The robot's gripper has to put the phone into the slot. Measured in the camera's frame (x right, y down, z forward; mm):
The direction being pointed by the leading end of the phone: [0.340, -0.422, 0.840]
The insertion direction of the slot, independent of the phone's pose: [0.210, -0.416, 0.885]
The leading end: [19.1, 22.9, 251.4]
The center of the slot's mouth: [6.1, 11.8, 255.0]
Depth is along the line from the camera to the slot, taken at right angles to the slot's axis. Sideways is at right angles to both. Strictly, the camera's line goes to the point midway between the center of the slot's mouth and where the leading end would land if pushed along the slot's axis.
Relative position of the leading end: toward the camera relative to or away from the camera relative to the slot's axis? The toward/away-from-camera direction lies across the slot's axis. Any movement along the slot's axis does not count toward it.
Away
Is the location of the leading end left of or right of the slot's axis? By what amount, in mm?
Right, 16.1 mm
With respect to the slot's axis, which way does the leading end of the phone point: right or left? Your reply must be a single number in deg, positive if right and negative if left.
7
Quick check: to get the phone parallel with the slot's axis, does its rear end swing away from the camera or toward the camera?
Toward
